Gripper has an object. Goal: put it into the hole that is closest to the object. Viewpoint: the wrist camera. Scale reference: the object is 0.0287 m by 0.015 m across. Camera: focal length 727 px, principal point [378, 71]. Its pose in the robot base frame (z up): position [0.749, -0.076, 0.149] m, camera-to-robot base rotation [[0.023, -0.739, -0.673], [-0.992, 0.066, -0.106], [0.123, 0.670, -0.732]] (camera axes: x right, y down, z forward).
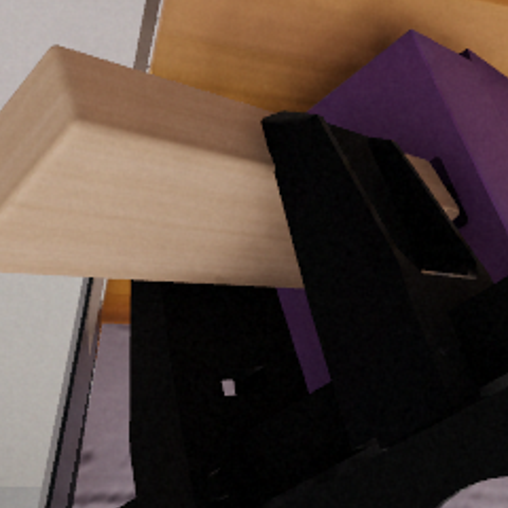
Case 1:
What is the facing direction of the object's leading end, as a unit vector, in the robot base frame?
[-0.69, -0.65, -0.31]

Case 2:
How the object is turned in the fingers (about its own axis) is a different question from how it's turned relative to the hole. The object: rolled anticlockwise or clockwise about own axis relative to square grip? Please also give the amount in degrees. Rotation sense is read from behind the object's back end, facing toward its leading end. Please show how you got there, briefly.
Across its leading end, its midline runs from [357, 265] to [445, 185]
Square in the fingers, that would run from [353, 257] to [450, 192]
So it's rolled about 8° anticlockwise
So: 8 deg anticlockwise

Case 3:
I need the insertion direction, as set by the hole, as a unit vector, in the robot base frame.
[-0.69, -0.65, -0.31]

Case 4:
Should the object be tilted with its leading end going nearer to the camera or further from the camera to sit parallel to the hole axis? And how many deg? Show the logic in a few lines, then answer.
Leading end at [400, 226]
50 mm back along its center line: [230, 196]
If it were straight, that would be at [230, 198]
The difference has a component of 0.4 px further from the camera
At about 4.01 px/mm, that's 0.4 / 4.01 = 0.1 mm
Its back end leans asin(0.1 / 50) = 0° that way
So: 0 deg

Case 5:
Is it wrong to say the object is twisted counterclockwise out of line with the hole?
No

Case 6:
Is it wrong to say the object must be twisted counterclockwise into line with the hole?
Yes

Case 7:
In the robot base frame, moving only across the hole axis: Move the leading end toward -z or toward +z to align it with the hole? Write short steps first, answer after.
Move toward the bottom of the picture ≈ -0.9 mm, along [-0.58, 0.25, 0.77]
Move further from the camera ≈ 0.3 mm, along [-0.43, 0.72, -0.55]
z: -0.9 × 0.77 + 0.3 × -0.55 = -0.9 mm
So: -z

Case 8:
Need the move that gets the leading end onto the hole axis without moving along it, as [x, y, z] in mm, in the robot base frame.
[0.4, 0.0, -0.8]

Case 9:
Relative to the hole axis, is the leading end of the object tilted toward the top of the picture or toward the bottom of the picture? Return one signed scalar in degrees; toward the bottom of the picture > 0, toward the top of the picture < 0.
0

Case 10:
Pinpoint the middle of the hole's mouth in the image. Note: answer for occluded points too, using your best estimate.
[401, 222]

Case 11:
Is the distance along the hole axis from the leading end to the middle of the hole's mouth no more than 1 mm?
yes

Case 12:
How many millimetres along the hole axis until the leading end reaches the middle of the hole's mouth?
0.6 mm

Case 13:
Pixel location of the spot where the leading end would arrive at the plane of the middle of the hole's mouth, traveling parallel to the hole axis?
[401, 226]

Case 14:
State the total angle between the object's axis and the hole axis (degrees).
0
